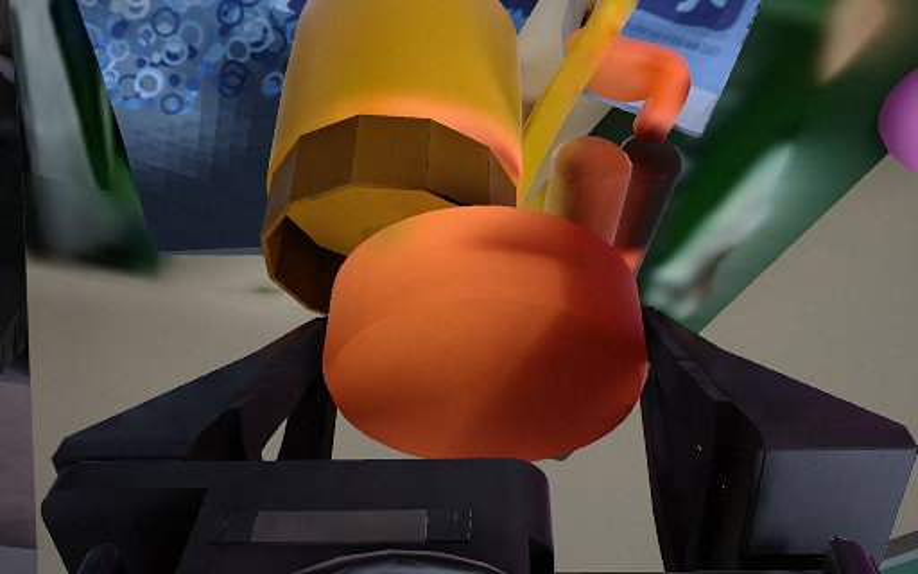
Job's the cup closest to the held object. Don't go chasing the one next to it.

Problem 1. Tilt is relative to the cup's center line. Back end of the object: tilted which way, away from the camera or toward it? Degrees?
Toward the camera, 5°
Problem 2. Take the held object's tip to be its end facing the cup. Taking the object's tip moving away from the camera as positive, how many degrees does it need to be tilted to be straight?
-5°
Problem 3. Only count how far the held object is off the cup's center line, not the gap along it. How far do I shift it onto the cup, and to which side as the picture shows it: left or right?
23.3 mm to the left
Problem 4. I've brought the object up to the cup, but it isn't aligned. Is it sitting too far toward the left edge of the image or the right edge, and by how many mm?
The right edge, 23.3 mm
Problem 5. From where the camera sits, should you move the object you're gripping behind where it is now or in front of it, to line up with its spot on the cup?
Behind
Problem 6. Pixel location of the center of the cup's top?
(389, 266)
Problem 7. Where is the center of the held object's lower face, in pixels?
(484, 308)
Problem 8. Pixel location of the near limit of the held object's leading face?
(497, 201)
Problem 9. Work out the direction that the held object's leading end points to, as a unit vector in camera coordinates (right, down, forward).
[0.02, -0.78, 0.63]
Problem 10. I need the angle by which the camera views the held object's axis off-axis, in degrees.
52 degrees
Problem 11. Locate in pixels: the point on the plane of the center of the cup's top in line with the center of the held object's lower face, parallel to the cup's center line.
(484, 255)
